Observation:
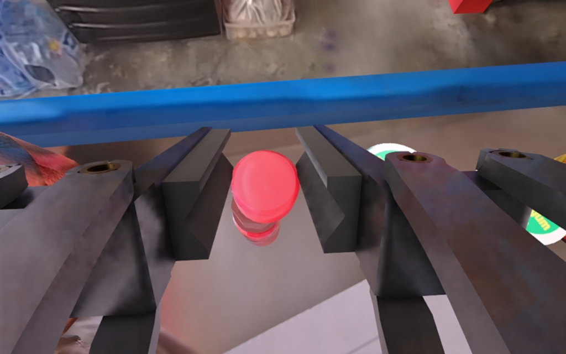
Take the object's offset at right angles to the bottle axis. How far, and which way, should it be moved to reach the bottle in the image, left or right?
5.8 mm left
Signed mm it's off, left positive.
-5.8 mm
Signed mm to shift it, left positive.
5.8 mm
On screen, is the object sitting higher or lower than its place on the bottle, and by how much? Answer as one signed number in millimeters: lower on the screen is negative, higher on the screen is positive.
+2.0 mm
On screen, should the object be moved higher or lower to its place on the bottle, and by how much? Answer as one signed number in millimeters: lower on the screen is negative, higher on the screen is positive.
-2.0 mm
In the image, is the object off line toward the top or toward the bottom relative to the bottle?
Toward the top
